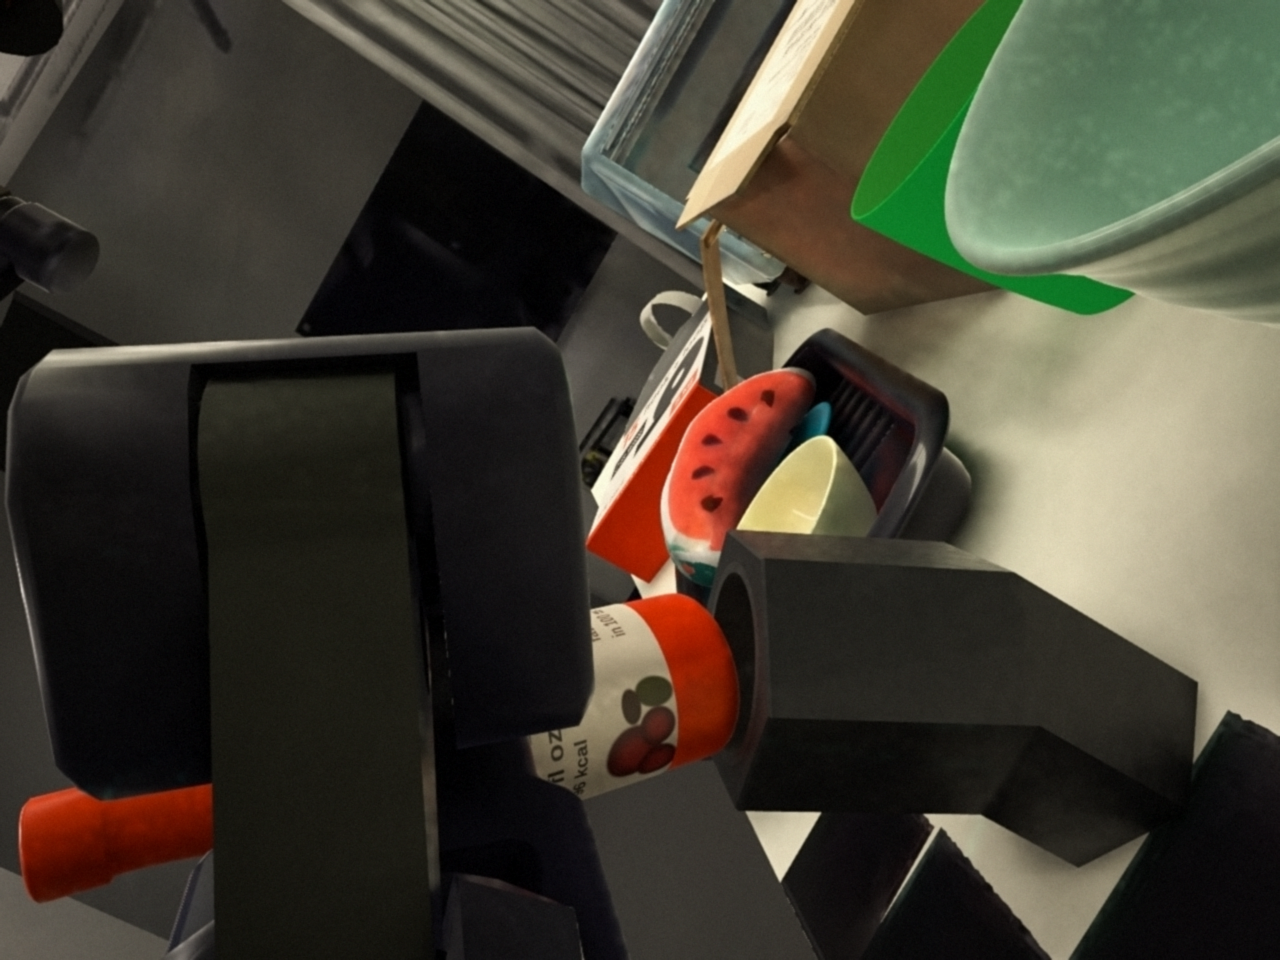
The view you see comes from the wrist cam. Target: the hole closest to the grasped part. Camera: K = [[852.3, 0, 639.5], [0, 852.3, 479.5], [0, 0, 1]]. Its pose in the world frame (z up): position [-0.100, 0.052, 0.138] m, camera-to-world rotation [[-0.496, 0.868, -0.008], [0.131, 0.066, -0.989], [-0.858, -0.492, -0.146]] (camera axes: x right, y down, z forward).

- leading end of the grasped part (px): [700, 669]
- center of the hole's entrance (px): [730, 661]
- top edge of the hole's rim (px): [731, 571]
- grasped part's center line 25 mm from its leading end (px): [585, 700]
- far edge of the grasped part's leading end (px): [665, 673]
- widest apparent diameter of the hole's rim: 182 px
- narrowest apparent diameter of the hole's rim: 45 px
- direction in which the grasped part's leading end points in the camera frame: [0.88, -0.13, 0.46]
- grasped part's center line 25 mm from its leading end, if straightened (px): [573, 664]
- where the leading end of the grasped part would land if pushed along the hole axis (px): [730, 670]
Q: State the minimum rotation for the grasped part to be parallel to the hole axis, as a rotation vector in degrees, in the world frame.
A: [19, -10, -9]
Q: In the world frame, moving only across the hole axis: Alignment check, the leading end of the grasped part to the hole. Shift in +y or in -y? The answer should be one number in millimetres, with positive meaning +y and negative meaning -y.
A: -0.8
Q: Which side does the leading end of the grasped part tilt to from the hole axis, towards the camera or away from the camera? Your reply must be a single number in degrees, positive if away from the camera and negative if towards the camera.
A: 18
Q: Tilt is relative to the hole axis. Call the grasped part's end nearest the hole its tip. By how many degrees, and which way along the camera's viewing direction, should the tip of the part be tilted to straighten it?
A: 18° toward the camera
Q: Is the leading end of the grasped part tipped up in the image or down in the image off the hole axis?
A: up
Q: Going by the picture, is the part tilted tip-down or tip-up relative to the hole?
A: tip-up
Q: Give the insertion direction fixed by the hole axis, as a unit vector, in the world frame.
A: [-0.43, 0.00, -0.90]
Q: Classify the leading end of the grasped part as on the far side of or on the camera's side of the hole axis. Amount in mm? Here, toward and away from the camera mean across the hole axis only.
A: 0.4 mm to the camera's side
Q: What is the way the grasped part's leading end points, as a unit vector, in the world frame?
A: [-0.55, -0.35, -0.76]
